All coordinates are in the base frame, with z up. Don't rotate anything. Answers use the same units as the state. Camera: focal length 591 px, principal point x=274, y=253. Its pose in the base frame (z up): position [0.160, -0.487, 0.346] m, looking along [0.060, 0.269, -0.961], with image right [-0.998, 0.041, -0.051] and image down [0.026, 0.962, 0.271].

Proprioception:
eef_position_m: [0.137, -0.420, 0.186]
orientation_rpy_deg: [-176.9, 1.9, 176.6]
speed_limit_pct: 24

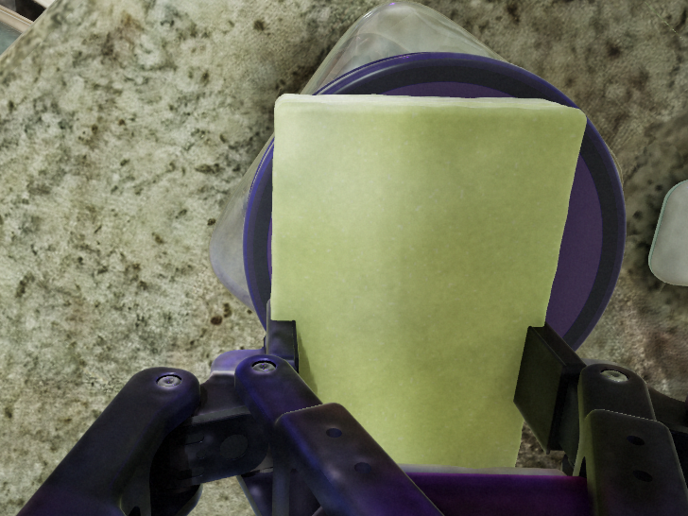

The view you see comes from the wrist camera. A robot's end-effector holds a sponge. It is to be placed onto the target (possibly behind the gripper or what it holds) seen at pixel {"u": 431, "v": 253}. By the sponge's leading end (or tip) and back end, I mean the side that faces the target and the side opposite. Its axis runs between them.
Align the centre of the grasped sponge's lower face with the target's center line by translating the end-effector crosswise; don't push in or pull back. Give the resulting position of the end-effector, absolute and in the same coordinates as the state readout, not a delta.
[0.124, -0.431, 0.186]
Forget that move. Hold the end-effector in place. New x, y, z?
[0.137, -0.420, 0.186]
